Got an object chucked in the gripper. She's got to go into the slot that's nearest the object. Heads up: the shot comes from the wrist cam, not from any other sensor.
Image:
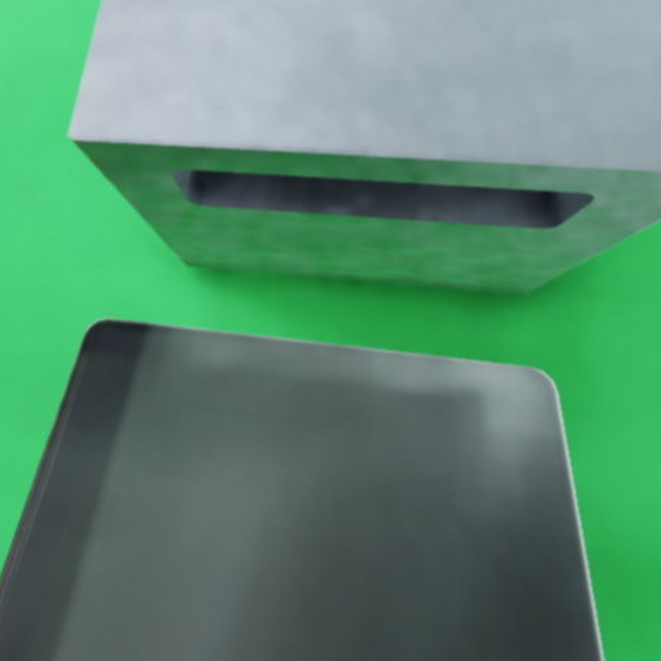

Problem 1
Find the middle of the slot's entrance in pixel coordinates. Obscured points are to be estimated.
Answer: [367, 200]
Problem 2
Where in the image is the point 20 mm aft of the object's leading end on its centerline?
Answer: [298, 473]
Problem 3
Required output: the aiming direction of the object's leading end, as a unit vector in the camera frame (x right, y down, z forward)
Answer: [0.14, -0.83, 0.55]
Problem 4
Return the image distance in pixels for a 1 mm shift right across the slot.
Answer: 4.9
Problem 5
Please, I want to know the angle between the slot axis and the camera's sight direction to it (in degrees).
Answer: 68
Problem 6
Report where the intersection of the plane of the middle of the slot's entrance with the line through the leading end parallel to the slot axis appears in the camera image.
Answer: [322, 187]
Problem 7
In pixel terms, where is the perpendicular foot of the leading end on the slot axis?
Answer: [359, 362]
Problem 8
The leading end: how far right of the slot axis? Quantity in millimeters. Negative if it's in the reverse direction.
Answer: -9.4
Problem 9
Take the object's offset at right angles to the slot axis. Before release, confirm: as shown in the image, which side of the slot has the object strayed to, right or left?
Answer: Left
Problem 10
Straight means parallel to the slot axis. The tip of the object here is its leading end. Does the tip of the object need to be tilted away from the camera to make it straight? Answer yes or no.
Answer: no
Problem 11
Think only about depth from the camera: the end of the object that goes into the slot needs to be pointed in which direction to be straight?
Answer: Toward the camera
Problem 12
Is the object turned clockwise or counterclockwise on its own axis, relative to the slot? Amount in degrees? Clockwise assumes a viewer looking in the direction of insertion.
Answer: 1° clockwise
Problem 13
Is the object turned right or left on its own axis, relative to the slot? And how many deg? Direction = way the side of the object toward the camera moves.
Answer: 1° right
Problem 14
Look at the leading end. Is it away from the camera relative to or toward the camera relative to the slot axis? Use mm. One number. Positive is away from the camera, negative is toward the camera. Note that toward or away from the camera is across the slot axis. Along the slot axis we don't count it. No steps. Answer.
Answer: -5.3
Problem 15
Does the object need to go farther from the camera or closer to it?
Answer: Farther from the camera, by 5.3 mm.
